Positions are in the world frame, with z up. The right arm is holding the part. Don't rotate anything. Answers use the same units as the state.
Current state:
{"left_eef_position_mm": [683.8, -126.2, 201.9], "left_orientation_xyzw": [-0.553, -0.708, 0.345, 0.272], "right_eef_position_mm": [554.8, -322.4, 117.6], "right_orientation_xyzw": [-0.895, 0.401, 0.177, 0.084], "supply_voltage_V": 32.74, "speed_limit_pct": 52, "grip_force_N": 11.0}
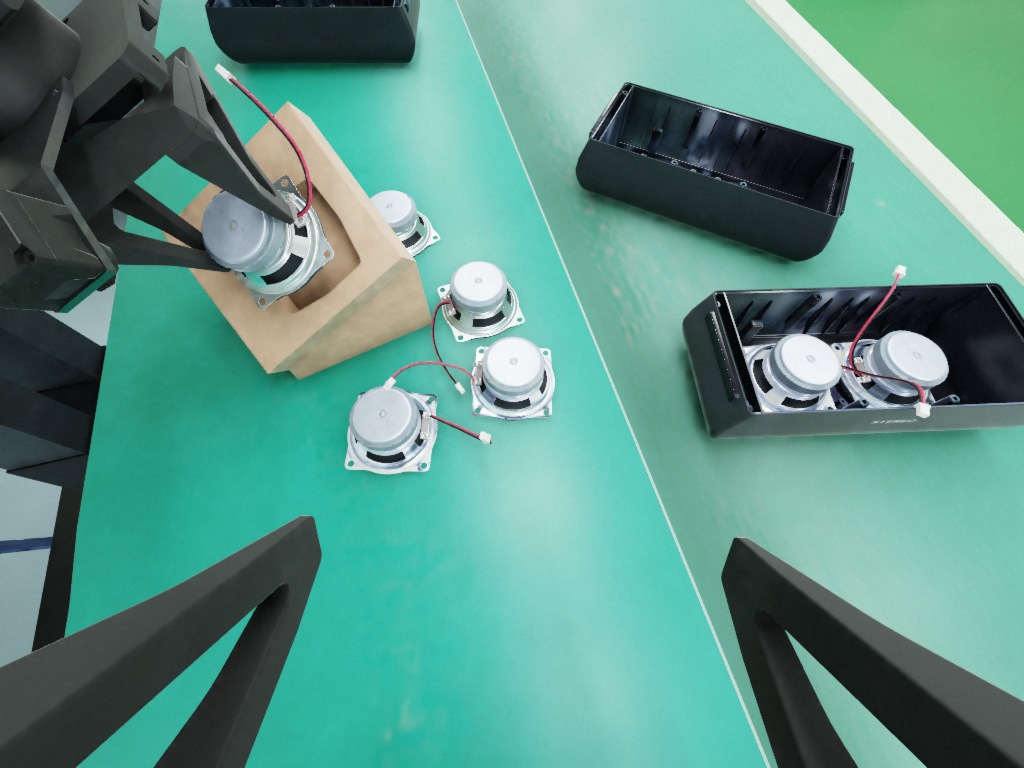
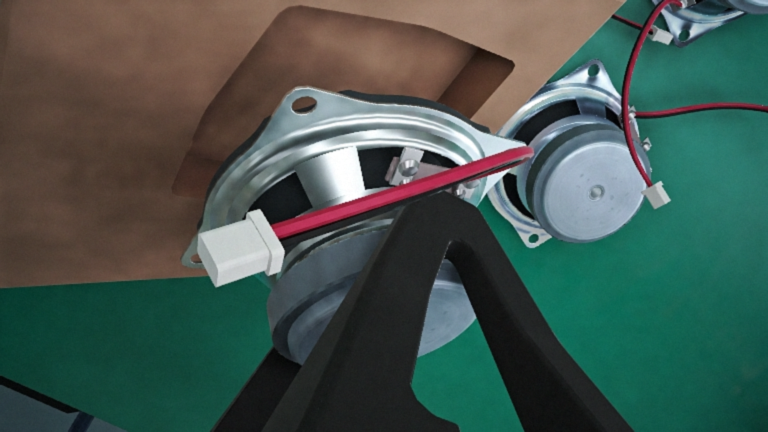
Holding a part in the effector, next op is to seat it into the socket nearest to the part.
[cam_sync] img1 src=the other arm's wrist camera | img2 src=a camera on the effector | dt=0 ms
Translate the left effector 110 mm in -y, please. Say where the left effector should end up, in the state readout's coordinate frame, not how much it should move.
[683.8, -236.2, 201.9]
